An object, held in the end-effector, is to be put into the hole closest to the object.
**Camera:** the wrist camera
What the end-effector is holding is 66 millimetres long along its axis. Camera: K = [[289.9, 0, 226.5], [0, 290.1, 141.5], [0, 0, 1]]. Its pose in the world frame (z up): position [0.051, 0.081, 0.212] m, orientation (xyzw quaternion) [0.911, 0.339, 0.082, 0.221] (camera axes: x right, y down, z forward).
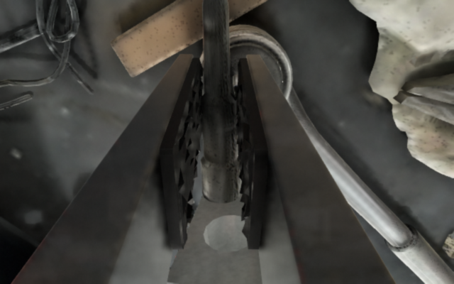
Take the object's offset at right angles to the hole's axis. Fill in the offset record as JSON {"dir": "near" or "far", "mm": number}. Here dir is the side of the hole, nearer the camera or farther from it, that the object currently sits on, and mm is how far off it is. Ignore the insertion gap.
{"dir": "far", "mm": 5.2}
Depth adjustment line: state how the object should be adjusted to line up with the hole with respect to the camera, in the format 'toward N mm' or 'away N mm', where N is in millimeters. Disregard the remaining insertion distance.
toward 5.2 mm
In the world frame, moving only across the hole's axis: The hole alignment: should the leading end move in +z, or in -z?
+z
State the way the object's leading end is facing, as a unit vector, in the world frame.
[0.67, -0.75, -0.01]
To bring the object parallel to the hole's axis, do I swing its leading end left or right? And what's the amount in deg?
Right, 4.1 degrees
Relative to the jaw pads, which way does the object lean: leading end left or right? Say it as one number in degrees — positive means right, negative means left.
1.3
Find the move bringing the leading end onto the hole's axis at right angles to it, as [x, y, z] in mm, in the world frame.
[1.2, 1.3, 5.0]
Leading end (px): (221, 192)
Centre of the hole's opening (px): (229, 232)
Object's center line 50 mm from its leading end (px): (216, 46)
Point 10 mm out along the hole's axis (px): (227, 210)
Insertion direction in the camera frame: [0.09, 0.89, 0.46]
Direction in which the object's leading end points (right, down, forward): [0.02, 0.89, 0.46]
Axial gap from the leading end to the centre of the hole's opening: 14.2 mm
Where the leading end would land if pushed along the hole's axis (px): (225, 222)
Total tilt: 4.2 degrees
